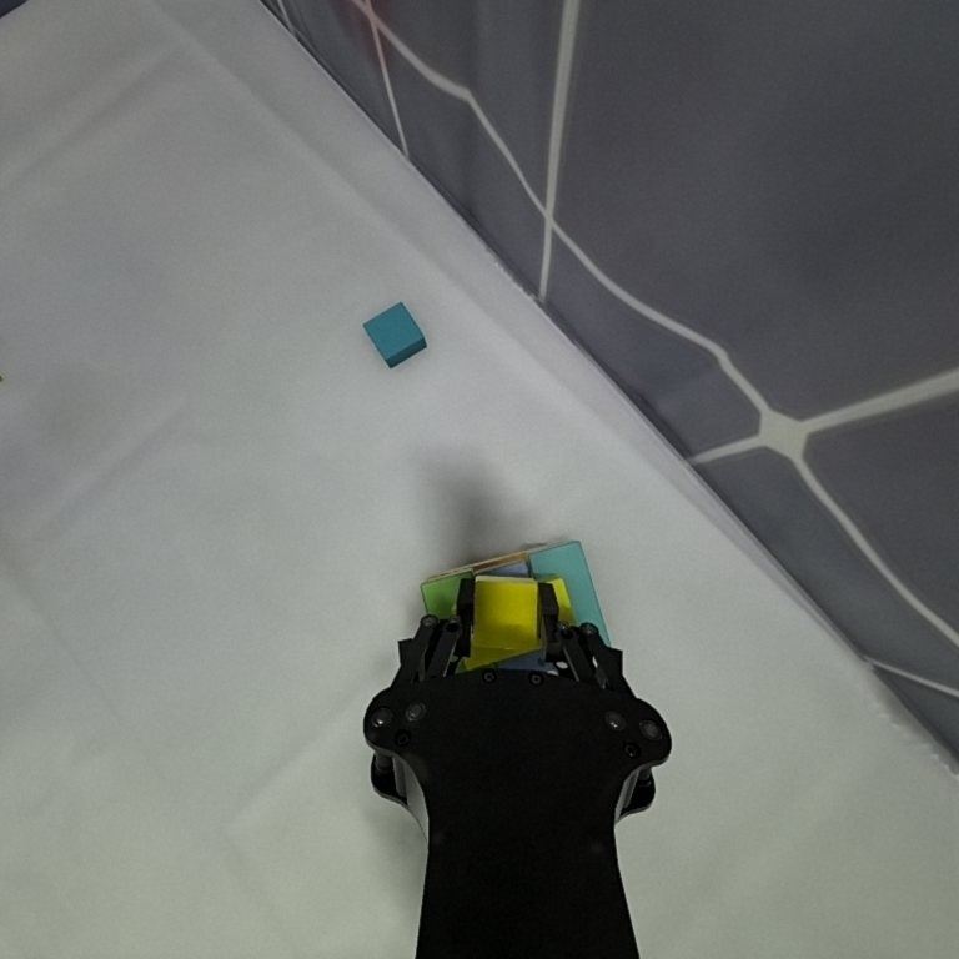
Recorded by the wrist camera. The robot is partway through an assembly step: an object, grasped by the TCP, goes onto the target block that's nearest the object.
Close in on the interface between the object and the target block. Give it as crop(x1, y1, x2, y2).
crop(420, 500, 670, 750)
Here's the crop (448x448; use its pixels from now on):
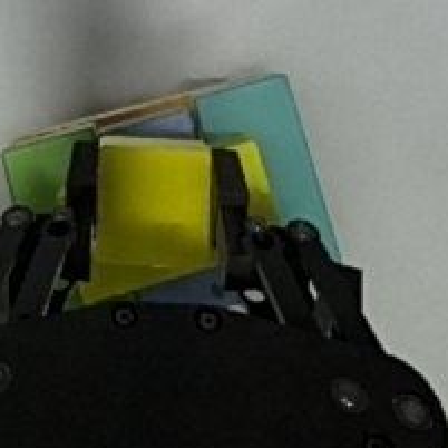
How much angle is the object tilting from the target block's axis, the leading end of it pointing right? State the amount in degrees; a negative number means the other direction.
0
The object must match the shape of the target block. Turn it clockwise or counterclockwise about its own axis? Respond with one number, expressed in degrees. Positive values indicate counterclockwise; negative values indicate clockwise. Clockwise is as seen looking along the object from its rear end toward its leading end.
19
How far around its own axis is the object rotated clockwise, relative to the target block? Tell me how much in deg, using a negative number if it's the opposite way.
19
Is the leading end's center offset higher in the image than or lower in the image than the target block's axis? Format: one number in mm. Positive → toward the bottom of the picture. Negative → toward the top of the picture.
-8
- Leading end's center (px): (150, 192)
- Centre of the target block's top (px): (170, 221)
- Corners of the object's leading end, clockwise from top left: (100, 135), (205, 140), (201, 251), (95, 245)
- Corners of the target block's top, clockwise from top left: (54, 196), (255, 138), (287, 246), (83, 305)
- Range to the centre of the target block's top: 20.3 cm
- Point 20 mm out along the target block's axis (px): (176, 241)
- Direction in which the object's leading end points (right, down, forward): [0.02, 0.09, 1.00]
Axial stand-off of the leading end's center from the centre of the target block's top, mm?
Unclear when looking along the axis: roughly 0 to 13 mm. A look from the side would help.
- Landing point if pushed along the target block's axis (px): (150, 190)
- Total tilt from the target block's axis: 2 degrees
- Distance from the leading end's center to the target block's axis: 10 mm
